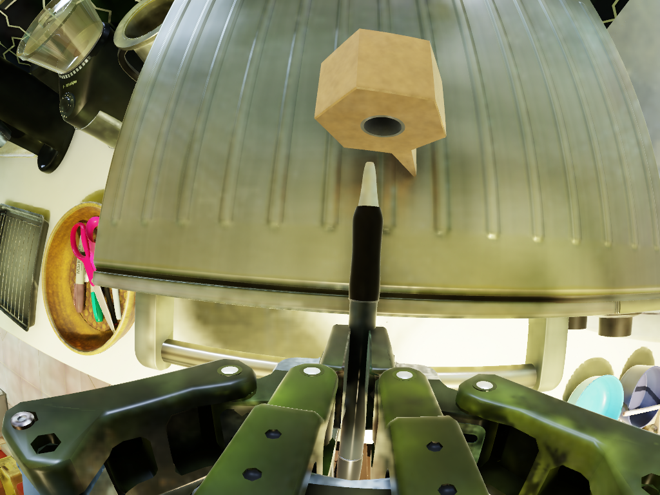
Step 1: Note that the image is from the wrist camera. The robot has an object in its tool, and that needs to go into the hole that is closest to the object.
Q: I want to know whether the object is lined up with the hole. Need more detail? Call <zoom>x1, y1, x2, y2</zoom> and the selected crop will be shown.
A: <zoom>310, 100, 500, 290</zoom>
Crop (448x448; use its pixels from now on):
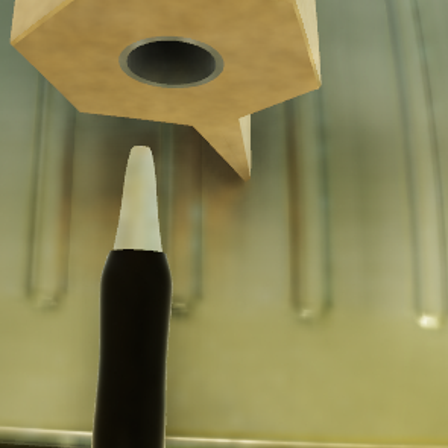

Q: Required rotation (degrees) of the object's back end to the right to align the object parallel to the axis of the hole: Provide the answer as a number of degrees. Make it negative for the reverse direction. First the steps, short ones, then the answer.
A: Leading end at (141, 147)
30 mm back along its center line: (133, 346)
If it were straight, that would be at (129, 344)
The difference has a component of 3.4 px to the right
At about 6.91 px/mm, that's 3.4 / 6.91 = 0.5 mm
Its back end leans asin(0.5 / 30) = 1° that way, so its leading end points to the left
Final answer: -1

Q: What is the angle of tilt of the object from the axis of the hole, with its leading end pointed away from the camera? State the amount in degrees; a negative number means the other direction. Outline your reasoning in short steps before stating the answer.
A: If it were straight, the object would be seen about 66° from end-on
It's seen about 75° from end-on
Its back end leans 75 - 66 = 9° further from the camera, so its leading end points nearer to the camera
Final answer: -9
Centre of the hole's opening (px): (171, 63)
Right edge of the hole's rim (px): (216, 66)
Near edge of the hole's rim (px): (172, 40)
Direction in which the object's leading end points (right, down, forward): [0.05, -1.00, -0.02]
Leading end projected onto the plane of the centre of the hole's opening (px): (144, 61)
